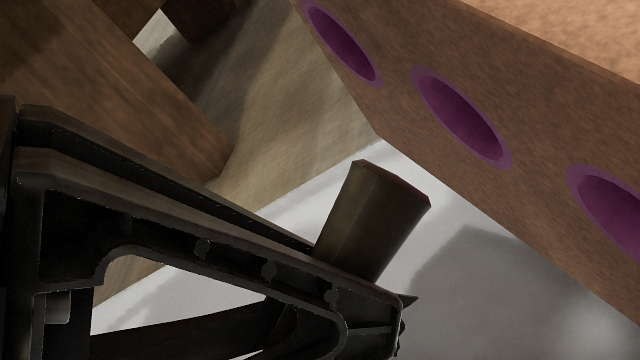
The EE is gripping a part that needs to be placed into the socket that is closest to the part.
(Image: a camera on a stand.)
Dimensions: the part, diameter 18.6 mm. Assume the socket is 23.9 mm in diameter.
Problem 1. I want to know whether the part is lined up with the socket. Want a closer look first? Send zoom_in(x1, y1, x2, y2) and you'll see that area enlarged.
zoom_in(240, 40, 530, 330)
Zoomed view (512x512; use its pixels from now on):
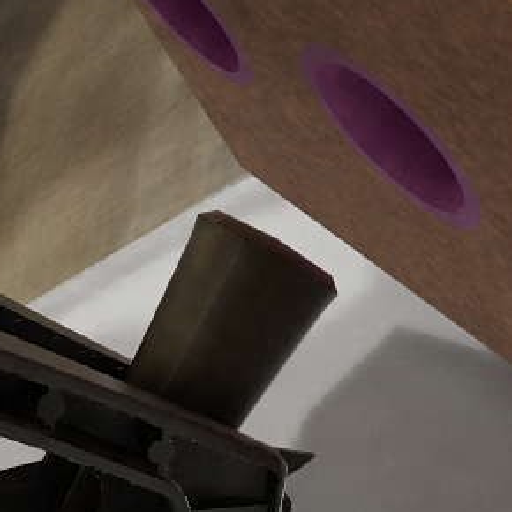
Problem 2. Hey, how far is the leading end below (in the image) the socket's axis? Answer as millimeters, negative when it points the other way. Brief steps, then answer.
Leading end at [277, 238], socket at [387, 138]
Gap along the axis ≈ 17.6 mm
Pushed straight in, it lands at [385, 134]
Its miss has a component of 4.3 px up in the image
Scale that way ≈ 8.62 px/mm
Offset = 4.3 / 8.62 = 0.5 mm
Answer: -0.5
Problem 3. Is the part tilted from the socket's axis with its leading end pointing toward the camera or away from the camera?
Toward
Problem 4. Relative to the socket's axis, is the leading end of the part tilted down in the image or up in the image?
Up
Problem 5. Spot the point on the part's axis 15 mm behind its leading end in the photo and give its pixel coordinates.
[211, 350]
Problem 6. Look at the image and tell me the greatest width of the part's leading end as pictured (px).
151
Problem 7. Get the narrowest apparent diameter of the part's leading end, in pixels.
3
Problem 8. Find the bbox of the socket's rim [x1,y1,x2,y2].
[314, 61, 465, 213]
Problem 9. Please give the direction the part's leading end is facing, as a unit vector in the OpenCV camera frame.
[0.50, -0.86, -0.03]
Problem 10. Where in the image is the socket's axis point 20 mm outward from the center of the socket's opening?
[265, 255]
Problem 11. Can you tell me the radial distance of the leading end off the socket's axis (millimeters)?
0.6
